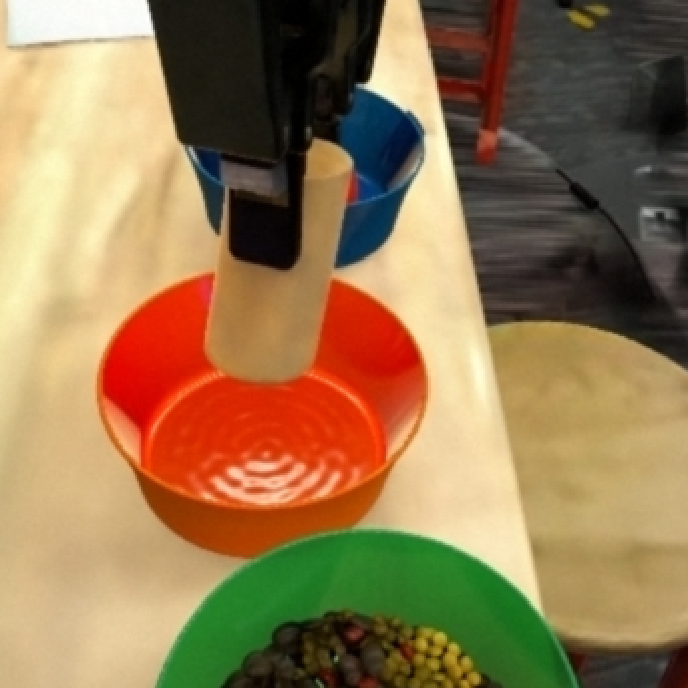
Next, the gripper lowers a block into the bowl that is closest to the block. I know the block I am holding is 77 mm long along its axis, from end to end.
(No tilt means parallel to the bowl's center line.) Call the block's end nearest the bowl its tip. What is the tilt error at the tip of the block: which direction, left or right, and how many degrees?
Left, 6°

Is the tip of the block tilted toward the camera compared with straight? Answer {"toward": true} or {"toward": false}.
{"toward": true}

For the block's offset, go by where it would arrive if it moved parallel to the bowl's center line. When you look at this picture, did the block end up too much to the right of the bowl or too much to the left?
left

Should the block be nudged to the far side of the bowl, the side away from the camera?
Yes
